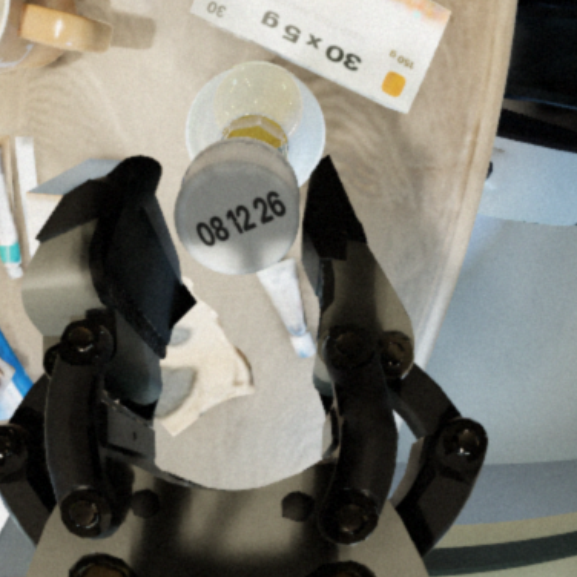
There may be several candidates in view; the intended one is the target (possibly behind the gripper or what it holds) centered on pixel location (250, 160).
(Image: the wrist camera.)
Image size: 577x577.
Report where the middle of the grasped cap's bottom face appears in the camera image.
[240, 192]
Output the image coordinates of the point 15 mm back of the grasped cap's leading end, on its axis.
[237, 212]
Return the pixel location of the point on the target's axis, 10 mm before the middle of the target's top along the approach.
[250, 167]
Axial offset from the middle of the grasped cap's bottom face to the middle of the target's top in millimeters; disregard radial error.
Hard to tell when looking along the axis: roughly 17 to 34 mm. A look from the side would help.
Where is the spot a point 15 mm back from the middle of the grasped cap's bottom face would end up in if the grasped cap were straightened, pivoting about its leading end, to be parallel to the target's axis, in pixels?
[238, 208]
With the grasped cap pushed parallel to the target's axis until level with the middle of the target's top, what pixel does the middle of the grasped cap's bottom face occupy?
[244, 168]
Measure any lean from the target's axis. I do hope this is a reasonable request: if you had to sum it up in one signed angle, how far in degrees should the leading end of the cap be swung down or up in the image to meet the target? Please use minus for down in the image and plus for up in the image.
-4°
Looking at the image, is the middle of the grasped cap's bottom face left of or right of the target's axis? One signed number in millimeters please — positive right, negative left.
-2.0
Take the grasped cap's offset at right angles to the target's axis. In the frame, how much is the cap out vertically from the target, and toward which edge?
2.6 mm, toward the bottom edge
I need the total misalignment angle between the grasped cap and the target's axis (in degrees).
4
